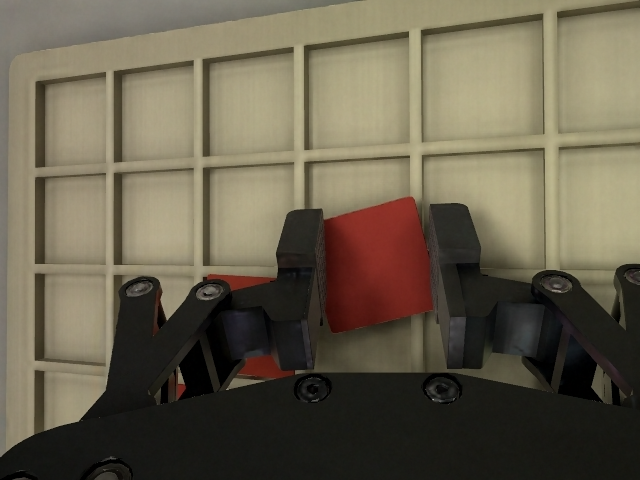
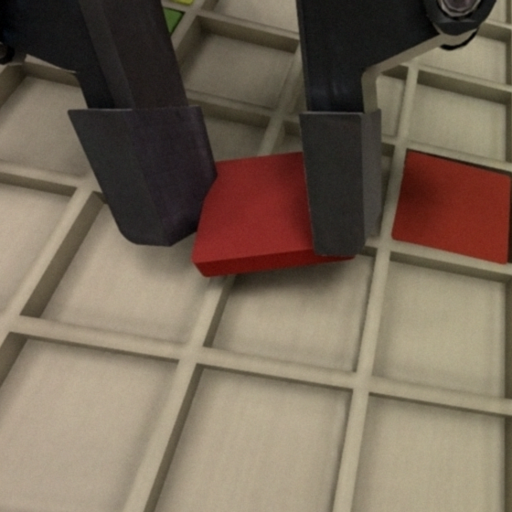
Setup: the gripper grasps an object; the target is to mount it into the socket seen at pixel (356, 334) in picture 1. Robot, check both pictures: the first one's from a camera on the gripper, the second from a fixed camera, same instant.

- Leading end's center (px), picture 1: (371, 264)
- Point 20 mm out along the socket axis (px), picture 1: (331, 349)
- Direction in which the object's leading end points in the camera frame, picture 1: [0.11, -0.12, 0.99]
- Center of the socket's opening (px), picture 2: (328, 175)
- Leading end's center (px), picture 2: (282, 214)
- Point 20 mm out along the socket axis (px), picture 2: (327, 82)
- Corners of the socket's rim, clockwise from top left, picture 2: (282, 119), (395, 144), (380, 237), (249, 210)
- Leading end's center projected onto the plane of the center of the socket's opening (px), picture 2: (285, 233)
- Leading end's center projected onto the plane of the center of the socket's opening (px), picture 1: (377, 263)
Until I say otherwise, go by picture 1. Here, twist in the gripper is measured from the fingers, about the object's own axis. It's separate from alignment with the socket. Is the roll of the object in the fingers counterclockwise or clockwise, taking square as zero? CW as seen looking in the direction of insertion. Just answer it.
Counterclockwise
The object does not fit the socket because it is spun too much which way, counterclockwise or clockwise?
counterclockwise
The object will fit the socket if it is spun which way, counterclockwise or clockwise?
clockwise
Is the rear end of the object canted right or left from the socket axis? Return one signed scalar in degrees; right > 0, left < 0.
12
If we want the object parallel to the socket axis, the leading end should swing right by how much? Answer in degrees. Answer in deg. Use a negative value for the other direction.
12
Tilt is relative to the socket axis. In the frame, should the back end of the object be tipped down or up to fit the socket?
up
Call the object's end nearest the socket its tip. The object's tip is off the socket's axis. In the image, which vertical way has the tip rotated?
Up
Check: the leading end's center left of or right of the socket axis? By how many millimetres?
Right, 5 mm
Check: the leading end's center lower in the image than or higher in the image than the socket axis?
Higher
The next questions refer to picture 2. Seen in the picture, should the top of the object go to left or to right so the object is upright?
right
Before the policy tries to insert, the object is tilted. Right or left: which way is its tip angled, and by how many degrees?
Right, 10 degrees
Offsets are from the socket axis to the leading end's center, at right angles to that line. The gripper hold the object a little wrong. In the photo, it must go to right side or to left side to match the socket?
Right side
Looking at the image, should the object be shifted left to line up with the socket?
No
